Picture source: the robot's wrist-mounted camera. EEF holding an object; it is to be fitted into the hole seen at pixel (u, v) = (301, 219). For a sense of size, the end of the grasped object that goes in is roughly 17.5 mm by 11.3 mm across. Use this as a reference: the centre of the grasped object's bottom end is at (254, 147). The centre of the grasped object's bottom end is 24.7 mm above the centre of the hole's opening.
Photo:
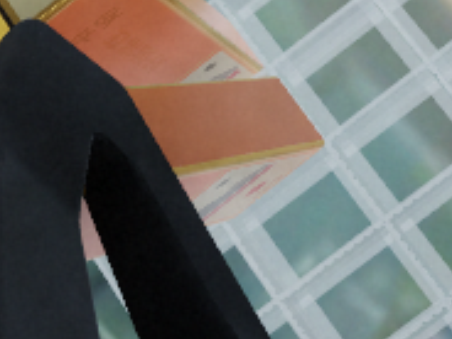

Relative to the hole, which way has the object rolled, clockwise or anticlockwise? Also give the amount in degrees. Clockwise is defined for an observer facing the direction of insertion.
Clockwise, 1°
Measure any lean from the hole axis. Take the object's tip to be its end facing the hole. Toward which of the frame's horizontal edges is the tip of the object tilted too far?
Toward the top edge
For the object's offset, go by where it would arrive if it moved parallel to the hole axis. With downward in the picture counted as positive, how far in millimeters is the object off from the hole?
-7.6 mm
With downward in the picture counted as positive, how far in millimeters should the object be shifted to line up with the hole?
+7.6 mm
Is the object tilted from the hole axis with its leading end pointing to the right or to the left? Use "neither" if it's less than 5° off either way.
Right
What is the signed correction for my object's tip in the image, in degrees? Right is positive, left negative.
-10°
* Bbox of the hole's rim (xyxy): [225, 145, 379, 295]
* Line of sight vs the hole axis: 11°
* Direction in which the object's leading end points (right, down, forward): [0.50, 0.11, 0.86]
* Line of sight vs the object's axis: 23°
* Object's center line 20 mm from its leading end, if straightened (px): (218, 127)
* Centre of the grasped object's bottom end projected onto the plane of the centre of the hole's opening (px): (290, 167)
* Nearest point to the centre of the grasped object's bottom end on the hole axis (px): (265, 205)
